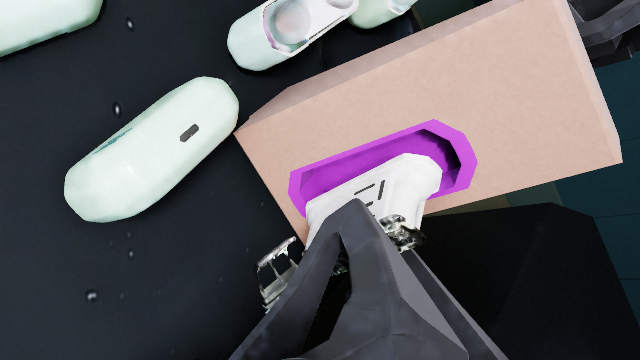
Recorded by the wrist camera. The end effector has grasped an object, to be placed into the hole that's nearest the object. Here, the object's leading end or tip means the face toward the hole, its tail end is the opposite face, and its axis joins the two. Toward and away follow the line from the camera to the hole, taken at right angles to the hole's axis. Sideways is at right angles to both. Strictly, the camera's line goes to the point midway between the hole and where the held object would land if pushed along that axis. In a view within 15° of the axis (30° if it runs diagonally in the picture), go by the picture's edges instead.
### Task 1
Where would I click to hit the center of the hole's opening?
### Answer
(373, 179)
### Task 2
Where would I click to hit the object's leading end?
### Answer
(369, 193)
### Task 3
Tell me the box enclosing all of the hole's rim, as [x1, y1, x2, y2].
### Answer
[299, 130, 459, 220]
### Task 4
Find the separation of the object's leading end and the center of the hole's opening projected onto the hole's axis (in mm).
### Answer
4
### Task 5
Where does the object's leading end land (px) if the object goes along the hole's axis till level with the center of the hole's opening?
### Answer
(372, 187)
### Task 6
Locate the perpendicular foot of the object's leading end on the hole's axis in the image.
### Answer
(369, 185)
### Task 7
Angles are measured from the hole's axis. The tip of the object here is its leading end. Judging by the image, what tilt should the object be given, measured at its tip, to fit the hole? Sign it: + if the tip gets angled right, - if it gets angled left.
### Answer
13.0°
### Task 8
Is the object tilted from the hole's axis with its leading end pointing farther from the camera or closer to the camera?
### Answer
closer
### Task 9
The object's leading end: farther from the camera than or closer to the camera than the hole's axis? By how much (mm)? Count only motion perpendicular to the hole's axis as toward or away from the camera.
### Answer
3 mm farther
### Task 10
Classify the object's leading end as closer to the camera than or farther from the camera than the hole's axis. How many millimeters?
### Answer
3 mm farther
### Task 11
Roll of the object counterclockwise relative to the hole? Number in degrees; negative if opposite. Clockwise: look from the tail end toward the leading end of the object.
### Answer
9.7
